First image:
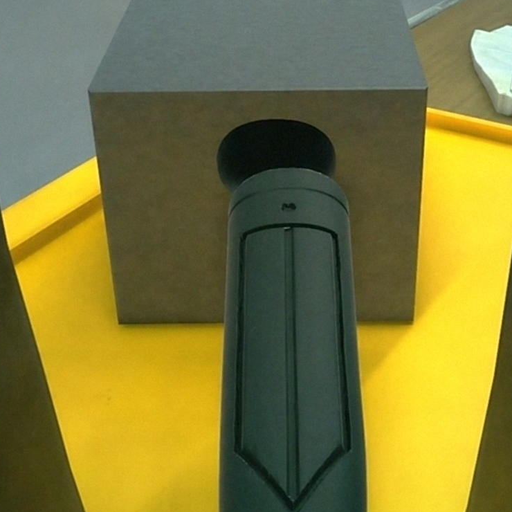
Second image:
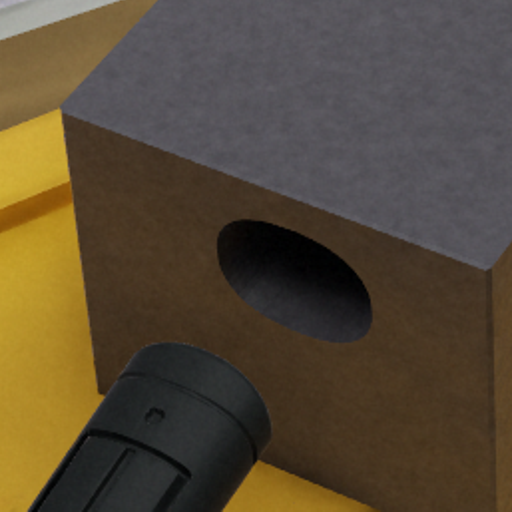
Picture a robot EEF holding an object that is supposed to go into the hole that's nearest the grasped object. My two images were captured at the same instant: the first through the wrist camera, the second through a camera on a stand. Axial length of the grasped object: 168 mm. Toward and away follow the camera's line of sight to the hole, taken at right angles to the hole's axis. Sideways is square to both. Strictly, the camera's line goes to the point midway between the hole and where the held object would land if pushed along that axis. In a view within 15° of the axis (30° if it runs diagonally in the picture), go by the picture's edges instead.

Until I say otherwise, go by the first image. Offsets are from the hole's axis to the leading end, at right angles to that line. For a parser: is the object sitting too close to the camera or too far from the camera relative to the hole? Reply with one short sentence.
It is too close to the camera.
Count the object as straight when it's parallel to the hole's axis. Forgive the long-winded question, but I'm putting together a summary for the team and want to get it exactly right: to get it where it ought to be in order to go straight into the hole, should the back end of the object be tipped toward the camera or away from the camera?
Toward
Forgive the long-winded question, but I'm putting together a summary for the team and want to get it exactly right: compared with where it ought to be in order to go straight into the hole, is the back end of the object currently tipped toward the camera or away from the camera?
Away
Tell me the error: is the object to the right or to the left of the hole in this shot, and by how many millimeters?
To the right, 2.3 millimeters
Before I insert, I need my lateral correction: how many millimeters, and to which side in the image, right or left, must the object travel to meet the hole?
2.3 mm, left
